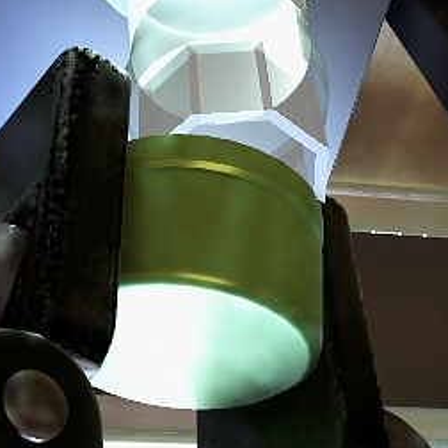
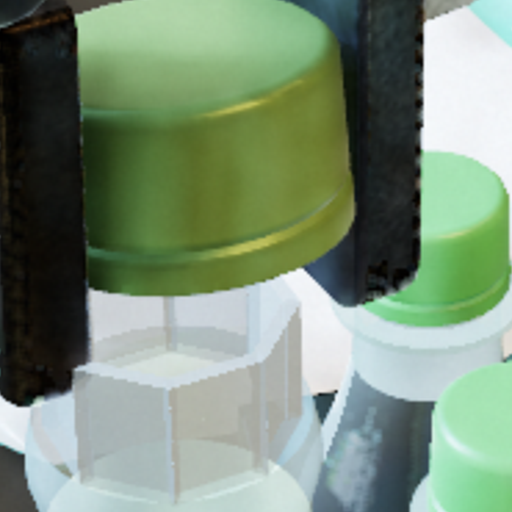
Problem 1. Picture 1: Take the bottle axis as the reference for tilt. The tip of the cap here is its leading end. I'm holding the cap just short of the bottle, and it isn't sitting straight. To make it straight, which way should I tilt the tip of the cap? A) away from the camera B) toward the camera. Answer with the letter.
A
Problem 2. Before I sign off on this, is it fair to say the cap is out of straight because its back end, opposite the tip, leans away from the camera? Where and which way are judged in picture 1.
Yes
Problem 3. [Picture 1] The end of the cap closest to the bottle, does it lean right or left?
It leans right.
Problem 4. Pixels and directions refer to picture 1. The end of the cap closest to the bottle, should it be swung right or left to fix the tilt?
It should be swung left.
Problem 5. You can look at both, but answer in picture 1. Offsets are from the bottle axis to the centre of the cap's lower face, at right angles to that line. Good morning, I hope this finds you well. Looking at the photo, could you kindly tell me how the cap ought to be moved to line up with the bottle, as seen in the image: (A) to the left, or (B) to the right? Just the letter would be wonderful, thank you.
B
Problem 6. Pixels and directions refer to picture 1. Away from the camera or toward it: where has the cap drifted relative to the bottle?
Toward it
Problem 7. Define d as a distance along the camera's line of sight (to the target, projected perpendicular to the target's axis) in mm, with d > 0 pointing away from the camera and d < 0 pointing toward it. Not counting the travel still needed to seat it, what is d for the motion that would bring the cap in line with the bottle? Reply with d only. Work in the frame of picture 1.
1
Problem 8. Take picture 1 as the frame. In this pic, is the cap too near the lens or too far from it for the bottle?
Too near
